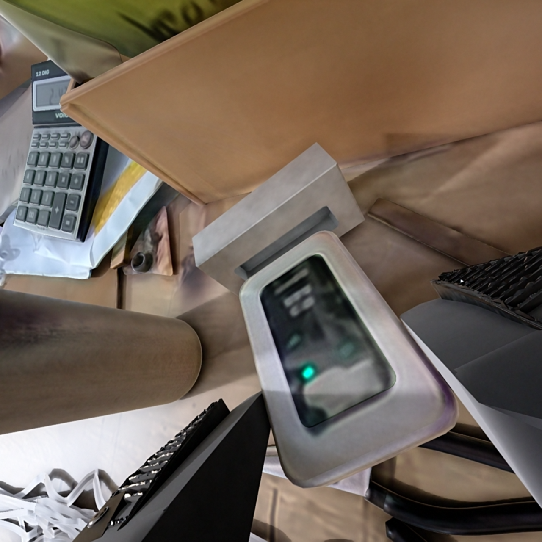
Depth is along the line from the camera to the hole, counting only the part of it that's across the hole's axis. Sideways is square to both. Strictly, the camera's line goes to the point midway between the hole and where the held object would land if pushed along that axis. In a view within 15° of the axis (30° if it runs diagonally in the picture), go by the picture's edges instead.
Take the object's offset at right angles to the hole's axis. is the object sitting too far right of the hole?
no
